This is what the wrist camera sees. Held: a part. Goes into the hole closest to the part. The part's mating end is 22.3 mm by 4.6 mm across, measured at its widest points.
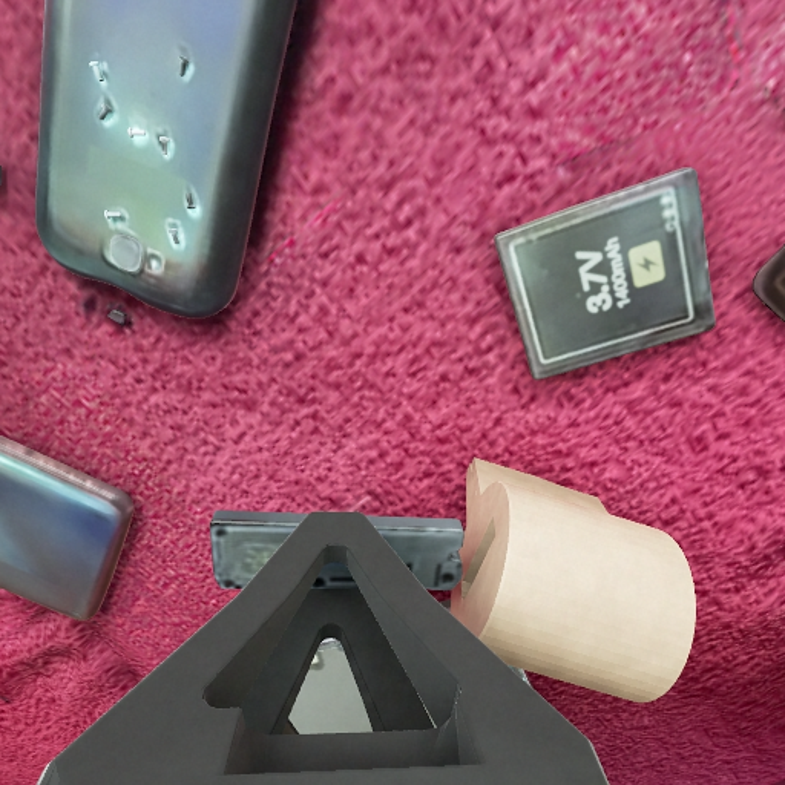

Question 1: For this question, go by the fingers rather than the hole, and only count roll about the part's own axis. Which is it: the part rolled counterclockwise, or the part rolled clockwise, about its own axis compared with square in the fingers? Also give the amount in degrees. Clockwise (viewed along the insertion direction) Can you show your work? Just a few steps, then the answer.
Across its leading end, its midline runs from x=458, y=581 to x=468, y=528
Square in the fingers, that would run from x=458, y=580 to x=468, y=530
So it's rolled about 4° counterclockwise
Answer: Counterclockwise, 4°
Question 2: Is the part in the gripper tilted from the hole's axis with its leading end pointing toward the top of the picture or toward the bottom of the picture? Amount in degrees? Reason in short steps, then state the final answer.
Leading end at x=463, y=555
50 mm back along its center line: x=276, y=553
If it were straight, that would be at x=286, y=503
The difference has a component of 50.9 px toward the bottom of the picture
At about 3.96 px/mm, that's 50.9 / 3.96 = 12.9 mm
Its back end leans asin(12.9 / 50) = 15° that way, so its leading end points toward the top of the picture
Answer: Up, 15°
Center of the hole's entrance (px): x=477, y=561
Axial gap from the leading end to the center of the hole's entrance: 4.2 mm
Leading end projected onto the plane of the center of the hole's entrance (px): x=477, y=560
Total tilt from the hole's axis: 15°
